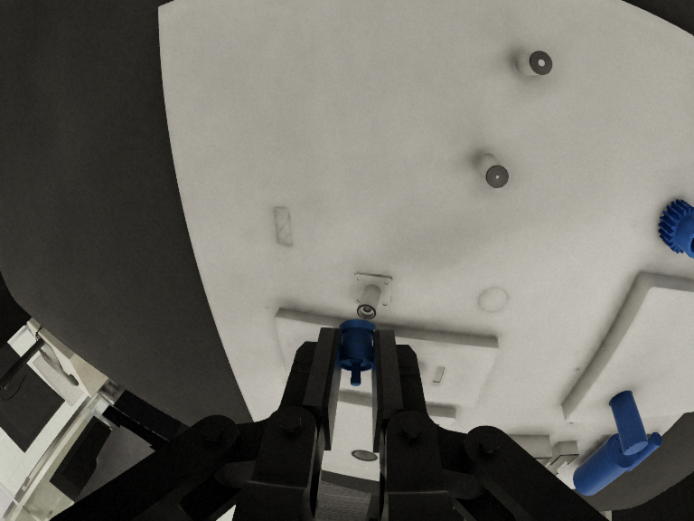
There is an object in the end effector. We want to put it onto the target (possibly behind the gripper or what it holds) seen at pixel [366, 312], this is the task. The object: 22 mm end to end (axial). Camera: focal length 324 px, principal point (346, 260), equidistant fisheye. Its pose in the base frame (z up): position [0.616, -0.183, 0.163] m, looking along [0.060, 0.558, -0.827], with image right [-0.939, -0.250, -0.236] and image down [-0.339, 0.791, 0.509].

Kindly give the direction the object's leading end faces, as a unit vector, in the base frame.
[0.25, -0.26, -0.93]

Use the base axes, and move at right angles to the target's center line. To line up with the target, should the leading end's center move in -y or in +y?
+y

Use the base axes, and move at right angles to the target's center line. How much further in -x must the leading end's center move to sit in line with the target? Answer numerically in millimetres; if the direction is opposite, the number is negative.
+1.9

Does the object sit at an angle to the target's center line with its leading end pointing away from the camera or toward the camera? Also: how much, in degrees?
Toward, 16.4°

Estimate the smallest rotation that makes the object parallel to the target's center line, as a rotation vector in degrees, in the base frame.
[15, 14, 0]

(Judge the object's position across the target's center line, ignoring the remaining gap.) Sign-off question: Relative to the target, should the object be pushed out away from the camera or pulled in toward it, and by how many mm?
Out away from the camera, 7.3 mm

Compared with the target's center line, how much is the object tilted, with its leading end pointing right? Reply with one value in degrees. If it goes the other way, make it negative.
-13.2

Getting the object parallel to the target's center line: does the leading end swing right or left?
Right
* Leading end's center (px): (357, 327)
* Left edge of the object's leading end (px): (338, 326)
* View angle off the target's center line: 41.6°
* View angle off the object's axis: 61.8°
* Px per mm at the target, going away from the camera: 1.7
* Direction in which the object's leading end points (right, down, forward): [0.05, -0.76, 0.64]
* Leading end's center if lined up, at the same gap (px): (357, 341)
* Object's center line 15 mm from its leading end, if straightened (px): (348, 357)
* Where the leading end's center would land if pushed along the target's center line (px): (366, 299)
